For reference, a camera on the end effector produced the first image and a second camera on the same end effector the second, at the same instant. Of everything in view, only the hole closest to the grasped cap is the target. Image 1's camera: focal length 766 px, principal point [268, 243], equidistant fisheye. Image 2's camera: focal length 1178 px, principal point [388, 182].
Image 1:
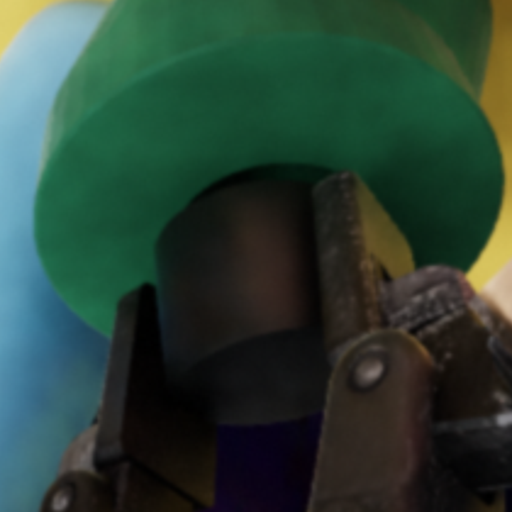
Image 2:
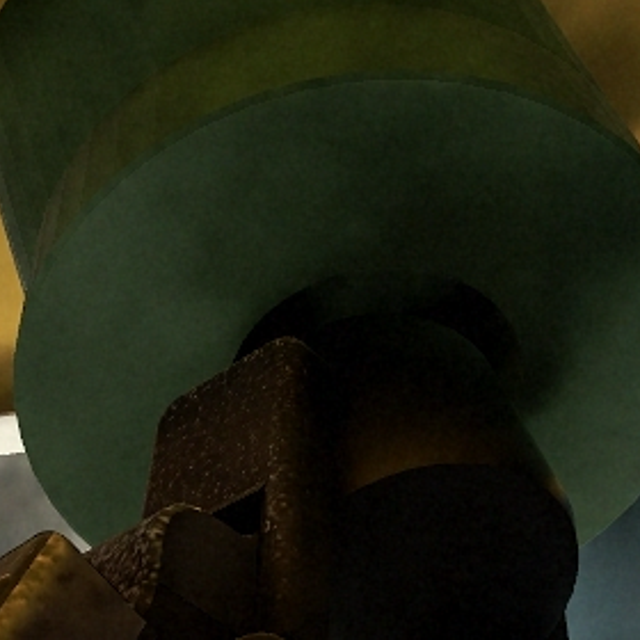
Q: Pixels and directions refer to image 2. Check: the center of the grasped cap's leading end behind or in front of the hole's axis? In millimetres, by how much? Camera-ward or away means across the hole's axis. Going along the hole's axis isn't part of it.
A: 3.9 mm behind

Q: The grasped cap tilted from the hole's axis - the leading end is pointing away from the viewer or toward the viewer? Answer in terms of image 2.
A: away

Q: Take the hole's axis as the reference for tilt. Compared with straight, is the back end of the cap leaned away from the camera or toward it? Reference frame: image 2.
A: Toward the camera

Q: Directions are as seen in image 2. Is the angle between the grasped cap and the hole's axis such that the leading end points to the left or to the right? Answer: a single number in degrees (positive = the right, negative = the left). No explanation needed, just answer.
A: -7

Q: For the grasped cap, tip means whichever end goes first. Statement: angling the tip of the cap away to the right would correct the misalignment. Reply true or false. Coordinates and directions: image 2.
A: true

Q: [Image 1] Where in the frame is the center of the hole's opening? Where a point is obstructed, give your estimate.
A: [275, 239]

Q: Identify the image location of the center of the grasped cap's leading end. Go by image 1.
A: [255, 246]

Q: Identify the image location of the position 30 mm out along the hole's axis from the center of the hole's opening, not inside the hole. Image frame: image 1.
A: [298, 375]

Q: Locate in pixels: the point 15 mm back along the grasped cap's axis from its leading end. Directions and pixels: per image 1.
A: [271, 318]

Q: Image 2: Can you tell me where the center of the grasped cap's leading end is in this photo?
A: [362, 439]

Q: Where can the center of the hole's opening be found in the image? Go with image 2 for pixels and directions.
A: [377, 392]

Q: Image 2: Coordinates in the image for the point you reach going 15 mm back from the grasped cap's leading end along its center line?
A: [394, 518]

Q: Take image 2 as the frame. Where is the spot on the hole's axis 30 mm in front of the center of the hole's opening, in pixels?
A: [416, 576]

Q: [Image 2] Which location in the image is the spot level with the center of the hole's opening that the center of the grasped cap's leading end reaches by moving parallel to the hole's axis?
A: [359, 419]

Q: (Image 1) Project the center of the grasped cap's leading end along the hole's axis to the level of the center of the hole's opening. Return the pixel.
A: [253, 231]

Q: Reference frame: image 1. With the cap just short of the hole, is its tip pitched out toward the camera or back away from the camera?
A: Out toward the camera
